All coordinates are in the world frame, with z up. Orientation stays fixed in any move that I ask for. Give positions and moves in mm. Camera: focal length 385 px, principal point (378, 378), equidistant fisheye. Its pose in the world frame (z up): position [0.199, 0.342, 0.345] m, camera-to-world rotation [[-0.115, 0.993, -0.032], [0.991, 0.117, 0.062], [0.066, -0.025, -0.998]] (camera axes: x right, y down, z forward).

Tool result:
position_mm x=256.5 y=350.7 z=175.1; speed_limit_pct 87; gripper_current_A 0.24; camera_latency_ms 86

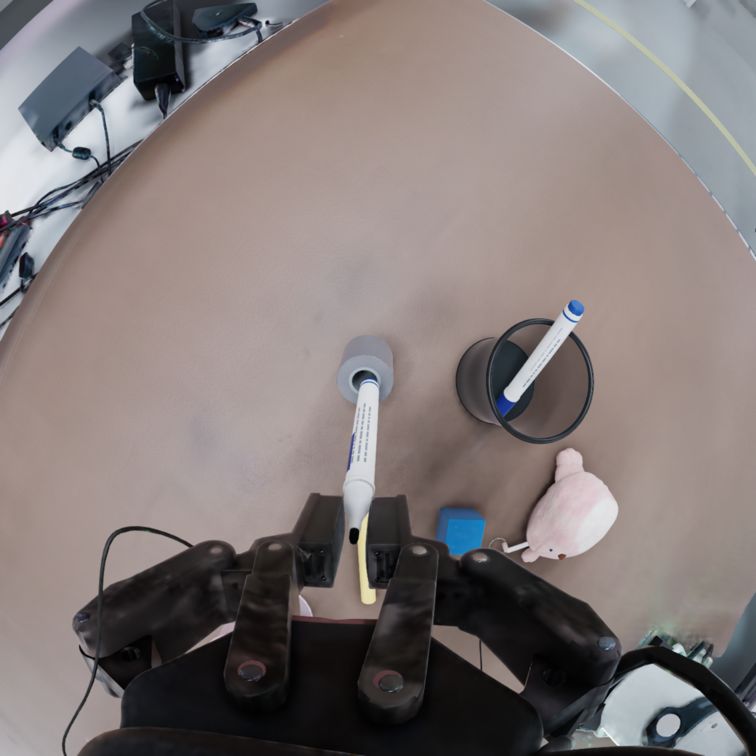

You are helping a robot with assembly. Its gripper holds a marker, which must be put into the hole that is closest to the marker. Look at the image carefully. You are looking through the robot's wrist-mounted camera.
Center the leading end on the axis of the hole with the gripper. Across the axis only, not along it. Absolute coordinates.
x=255.1 y=346.9 z=175.8
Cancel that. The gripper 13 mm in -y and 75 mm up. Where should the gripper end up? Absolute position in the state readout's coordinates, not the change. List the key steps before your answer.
Now at x=256.5 y=350.7 z=175.1
Move by x=0.0 y=-13.0 z=75.0
x: 256.5 + 0.0 = 256.5
y: 350.7 - 13.0 = 337.7
z: 175.1 + 75.0 = 250.1
So: x=256.5 y=337.7 z=250.1
